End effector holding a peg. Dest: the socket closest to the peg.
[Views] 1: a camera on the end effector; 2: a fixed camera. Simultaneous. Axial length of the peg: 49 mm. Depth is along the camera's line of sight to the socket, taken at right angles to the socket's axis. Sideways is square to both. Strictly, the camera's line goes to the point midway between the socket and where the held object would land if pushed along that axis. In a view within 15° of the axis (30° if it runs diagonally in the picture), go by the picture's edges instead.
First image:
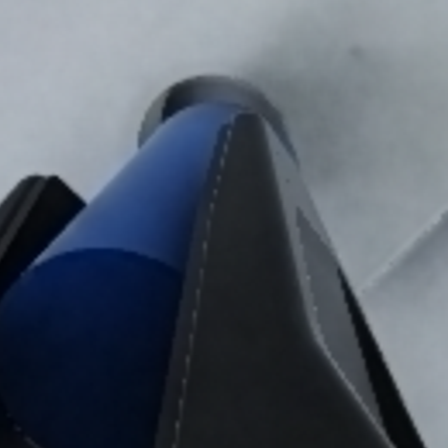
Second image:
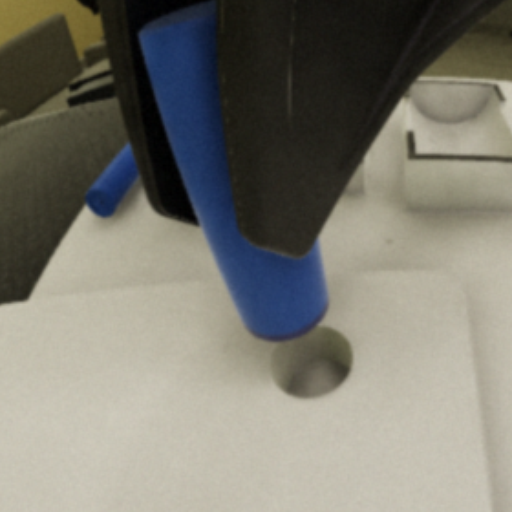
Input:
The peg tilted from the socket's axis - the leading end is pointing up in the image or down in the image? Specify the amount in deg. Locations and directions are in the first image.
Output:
Up, 1 degree

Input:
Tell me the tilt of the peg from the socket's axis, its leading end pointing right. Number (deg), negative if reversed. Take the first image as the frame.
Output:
0

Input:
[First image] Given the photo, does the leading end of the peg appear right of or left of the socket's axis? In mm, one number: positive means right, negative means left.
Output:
3.0

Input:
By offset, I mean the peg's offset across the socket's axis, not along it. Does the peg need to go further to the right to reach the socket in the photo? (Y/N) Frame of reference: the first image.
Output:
N
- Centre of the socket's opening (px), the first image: (212, 148)
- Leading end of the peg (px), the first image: (220, 178)
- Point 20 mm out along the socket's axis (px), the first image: (182, 191)
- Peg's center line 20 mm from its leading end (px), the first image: (186, 237)
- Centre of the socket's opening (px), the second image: (310, 359)
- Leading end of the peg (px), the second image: (284, 305)
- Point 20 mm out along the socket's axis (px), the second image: (288, 293)
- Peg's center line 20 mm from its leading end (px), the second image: (258, 214)
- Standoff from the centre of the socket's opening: 14.5 mm
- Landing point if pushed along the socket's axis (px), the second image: (301, 351)
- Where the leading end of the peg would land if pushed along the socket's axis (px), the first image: (239, 148)

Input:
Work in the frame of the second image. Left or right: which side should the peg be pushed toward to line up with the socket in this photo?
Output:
right

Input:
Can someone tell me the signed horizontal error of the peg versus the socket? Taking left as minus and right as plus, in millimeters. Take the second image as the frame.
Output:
-1.2 mm
